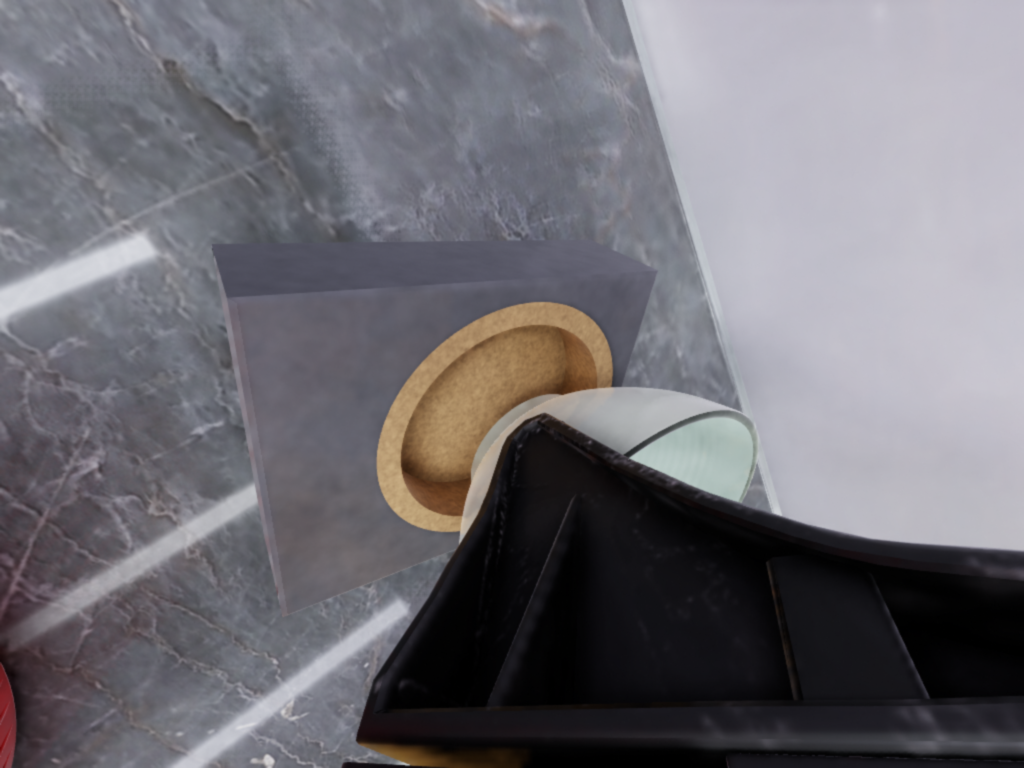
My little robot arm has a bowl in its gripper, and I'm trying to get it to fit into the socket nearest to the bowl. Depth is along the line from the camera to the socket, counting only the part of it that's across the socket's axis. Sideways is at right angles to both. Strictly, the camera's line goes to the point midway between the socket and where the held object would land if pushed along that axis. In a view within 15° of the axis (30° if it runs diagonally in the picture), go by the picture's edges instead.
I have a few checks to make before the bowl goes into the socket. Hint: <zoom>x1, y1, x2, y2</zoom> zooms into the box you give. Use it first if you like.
<zoom>380, 220, 730, 570</zoom>
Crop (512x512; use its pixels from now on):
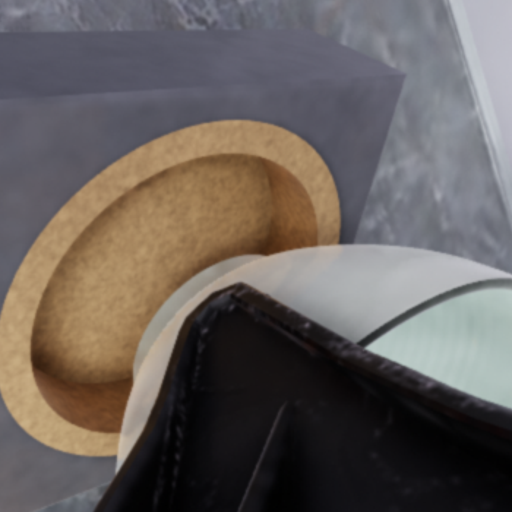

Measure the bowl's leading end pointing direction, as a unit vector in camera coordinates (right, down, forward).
[-0.53, -0.50, 0.69]

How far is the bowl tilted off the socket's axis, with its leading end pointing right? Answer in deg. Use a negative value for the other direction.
-0.4

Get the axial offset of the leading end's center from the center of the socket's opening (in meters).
0.0021 m

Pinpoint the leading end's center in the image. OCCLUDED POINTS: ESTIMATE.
(219,338)

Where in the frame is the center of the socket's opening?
(189,305)

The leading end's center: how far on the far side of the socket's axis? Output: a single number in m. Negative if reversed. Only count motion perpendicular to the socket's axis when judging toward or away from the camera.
+0.0168

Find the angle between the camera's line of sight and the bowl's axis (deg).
54.1 degrees

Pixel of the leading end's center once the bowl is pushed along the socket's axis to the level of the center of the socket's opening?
(215,334)

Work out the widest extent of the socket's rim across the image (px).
337 px

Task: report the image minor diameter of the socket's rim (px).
217 px

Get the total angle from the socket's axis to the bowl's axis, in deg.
0.4 degrees
